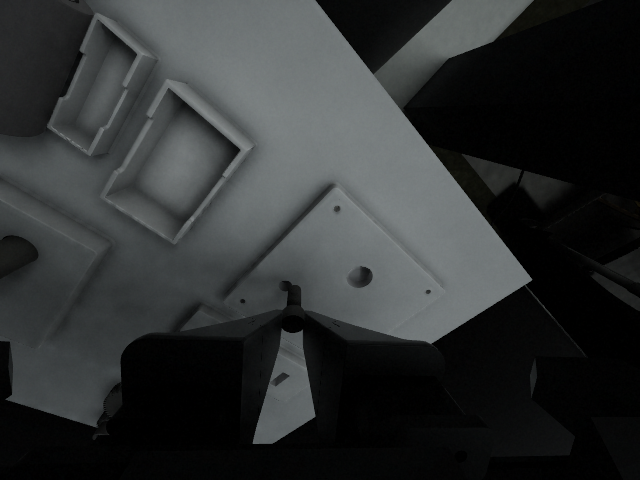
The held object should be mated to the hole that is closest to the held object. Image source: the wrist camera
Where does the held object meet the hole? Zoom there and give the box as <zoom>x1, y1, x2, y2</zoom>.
<zoom>240, 250, 340, 350</zoom>
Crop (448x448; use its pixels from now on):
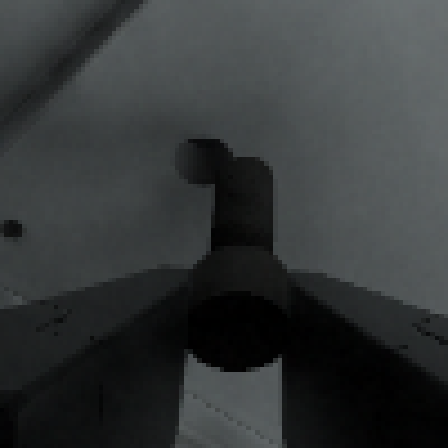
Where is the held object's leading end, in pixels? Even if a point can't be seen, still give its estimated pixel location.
(245,180)
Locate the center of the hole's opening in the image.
(203,162)
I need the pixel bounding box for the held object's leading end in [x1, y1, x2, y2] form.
[215, 156, 274, 203]
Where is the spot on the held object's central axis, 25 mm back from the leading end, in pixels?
(238,313)
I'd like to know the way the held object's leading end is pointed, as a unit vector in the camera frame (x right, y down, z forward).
[-0.06, -0.44, 0.89]
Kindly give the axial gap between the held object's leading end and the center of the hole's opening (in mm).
9.0 mm
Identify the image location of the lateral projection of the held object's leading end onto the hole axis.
(198,203)
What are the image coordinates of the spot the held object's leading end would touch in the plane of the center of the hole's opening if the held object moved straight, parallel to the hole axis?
(247,139)
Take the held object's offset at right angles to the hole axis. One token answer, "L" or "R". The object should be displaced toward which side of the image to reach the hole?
L
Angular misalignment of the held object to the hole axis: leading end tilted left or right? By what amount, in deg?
Left, 1°
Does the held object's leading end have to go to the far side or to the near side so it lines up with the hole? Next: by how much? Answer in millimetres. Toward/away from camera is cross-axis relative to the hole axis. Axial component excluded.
Far side, 4.8 mm
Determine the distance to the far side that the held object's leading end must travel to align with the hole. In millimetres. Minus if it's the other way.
4.8
